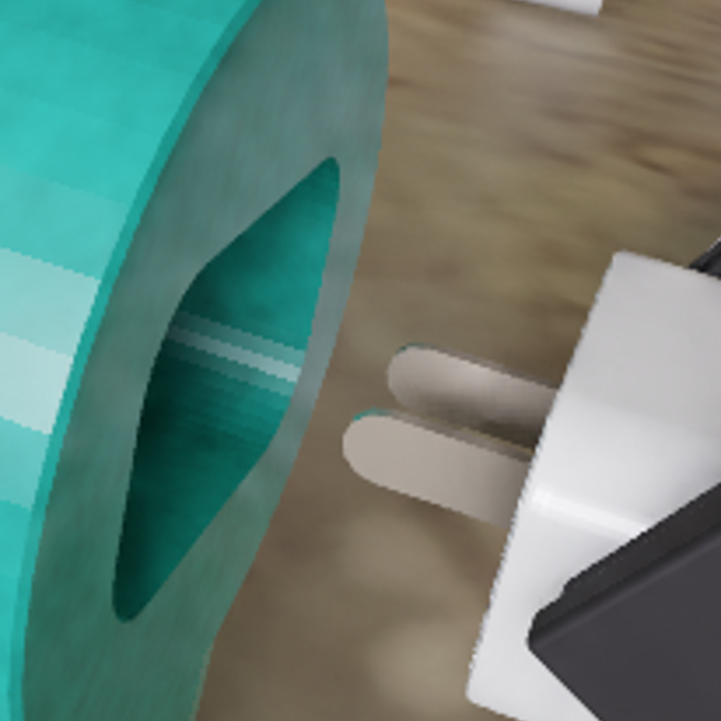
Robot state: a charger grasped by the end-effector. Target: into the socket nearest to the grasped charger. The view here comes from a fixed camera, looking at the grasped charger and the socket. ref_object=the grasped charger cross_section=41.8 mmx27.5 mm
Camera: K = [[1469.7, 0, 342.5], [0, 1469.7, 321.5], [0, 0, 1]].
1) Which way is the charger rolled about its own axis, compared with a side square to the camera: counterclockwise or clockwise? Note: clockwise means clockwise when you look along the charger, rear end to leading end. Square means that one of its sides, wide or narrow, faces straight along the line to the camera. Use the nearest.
counterclockwise

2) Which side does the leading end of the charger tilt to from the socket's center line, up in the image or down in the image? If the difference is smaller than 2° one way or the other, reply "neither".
neither

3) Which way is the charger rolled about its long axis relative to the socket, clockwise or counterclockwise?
counterclockwise

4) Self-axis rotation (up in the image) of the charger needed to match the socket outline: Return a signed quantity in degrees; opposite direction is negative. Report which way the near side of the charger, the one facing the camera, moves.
2.4

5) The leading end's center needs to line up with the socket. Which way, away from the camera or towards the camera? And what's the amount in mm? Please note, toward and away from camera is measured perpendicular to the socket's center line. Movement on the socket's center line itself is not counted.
away, 5.2 mm

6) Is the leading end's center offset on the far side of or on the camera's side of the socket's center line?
camera's side
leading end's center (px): (368, 398)
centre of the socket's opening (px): (239, 373)
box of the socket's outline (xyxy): [112, 161, 338, 622]
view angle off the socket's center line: 75.9°
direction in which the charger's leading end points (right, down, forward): [-0.93, -0.30, 0.19]

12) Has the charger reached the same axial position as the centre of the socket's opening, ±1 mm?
no
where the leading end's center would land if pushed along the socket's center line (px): (230, 352)
